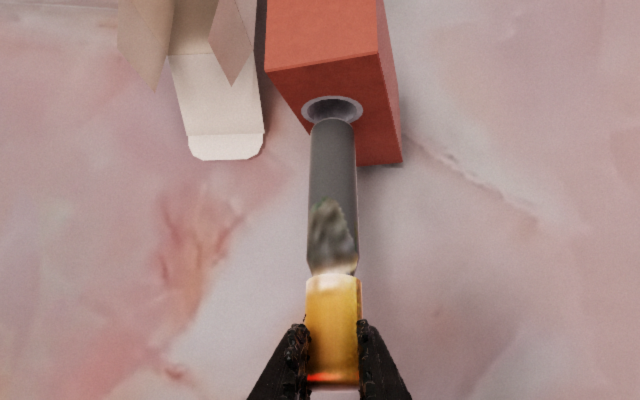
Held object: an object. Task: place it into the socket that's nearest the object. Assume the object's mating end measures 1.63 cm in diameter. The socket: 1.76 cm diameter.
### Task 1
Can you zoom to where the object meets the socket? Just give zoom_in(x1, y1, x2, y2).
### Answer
zoom_in(230, 60, 470, 300)
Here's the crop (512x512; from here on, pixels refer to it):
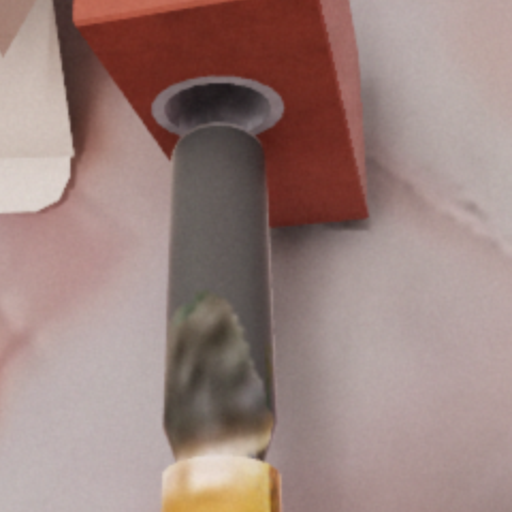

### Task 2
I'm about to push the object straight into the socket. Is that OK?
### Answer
No. Tilt the object's back end 15.9° farther from the camera, pivoting on its leading end. Move the object 8.4 mm closer to the camera. Then guide it straight in.

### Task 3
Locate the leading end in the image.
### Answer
[218, 153]

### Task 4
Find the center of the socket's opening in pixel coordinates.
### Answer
[217, 110]

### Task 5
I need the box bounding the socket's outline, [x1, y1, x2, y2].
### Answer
[164, 83, 271, 135]

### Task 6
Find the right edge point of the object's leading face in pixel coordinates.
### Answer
[265, 153]

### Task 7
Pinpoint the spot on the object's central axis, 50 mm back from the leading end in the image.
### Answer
[218, 417]

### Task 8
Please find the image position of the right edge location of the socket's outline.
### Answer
[271, 110]

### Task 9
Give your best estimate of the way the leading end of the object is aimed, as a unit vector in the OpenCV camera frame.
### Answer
[0.02, -0.84, 0.54]

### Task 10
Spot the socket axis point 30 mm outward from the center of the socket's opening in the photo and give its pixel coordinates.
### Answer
[219, 283]

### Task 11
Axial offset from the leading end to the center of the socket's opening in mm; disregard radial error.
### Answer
3.7 mm

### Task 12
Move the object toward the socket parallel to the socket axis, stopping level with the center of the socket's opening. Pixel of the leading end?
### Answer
[218, 134]

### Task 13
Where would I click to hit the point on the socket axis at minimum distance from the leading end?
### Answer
[217, 131]
